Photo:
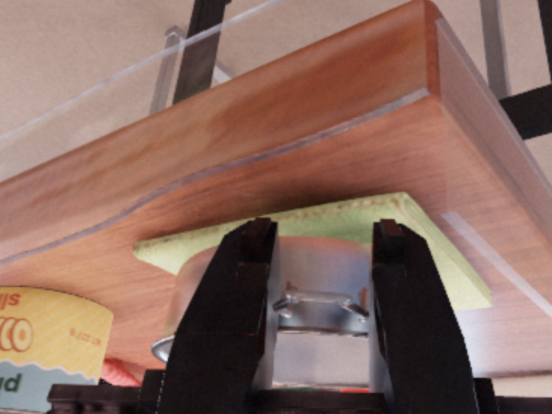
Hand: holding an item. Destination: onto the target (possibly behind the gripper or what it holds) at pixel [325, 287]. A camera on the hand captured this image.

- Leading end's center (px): [311, 280]
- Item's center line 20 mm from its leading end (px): [308, 338]
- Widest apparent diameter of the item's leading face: 257 px
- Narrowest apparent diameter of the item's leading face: 80 px
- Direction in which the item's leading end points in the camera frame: [0.05, -0.89, 0.44]
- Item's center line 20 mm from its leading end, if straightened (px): [307, 337]
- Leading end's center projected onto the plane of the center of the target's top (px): [312, 262]

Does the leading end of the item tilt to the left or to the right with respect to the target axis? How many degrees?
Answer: Left, 0.7 degrees

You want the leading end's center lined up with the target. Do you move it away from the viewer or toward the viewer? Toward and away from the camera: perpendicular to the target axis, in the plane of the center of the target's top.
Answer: Away

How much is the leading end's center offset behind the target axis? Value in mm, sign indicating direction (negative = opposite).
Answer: -25.4

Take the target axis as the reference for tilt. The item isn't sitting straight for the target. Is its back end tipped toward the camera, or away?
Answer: Away

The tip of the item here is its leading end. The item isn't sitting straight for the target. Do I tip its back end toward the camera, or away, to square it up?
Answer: Toward
